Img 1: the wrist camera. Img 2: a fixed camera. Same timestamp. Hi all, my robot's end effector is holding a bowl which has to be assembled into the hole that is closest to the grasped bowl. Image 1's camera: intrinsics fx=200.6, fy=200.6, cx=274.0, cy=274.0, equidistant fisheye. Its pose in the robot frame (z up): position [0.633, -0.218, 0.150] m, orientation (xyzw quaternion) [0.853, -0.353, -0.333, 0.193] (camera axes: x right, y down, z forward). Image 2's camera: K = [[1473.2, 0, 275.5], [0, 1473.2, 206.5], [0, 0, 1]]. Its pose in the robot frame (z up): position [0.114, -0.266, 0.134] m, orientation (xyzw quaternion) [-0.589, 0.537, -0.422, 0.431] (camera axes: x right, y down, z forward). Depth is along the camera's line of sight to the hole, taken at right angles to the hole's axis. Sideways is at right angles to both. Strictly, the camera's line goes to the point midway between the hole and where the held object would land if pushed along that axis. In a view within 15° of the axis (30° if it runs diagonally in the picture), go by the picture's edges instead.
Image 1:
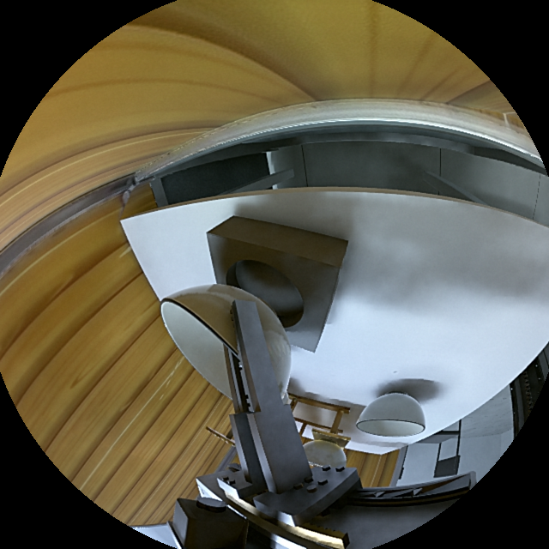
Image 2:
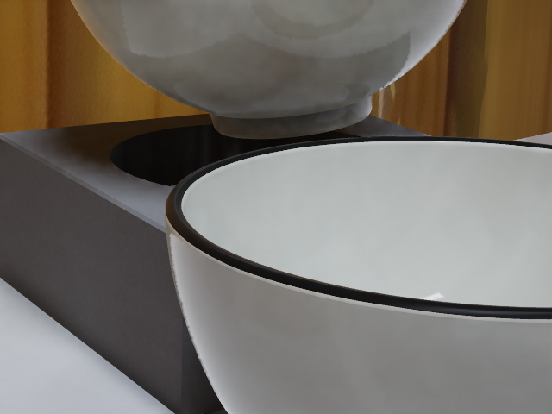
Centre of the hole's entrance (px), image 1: (261, 297)
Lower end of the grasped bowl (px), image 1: (260, 314)
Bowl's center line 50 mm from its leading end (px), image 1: (221, 353)
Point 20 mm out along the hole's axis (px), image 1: (250, 313)
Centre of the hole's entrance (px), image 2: (259, 156)
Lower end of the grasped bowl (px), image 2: (293, 120)
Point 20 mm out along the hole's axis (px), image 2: (262, 82)
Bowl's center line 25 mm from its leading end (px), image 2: (282, 24)
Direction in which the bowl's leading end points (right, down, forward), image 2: [0.11, 0.96, 0.27]
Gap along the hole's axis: 11 mm
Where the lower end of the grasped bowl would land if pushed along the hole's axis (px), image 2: (291, 163)
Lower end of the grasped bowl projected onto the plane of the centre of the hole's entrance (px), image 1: (266, 306)
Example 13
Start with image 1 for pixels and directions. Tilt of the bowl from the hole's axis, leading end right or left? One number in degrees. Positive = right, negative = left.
8
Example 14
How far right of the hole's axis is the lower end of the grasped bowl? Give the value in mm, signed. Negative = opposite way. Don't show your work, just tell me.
8
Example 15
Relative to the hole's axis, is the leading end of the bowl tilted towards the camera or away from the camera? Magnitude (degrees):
Away, 1°
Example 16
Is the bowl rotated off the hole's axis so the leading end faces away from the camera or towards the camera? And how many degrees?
Away, 1°
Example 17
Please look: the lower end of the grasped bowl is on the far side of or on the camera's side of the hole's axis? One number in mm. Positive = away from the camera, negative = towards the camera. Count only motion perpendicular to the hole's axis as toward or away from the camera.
7
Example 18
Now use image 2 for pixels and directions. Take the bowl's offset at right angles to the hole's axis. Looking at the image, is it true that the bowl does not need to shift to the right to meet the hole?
Yes
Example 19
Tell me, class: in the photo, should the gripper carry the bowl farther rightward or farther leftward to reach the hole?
It should carry it farther leftward.
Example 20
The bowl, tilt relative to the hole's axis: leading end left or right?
Right
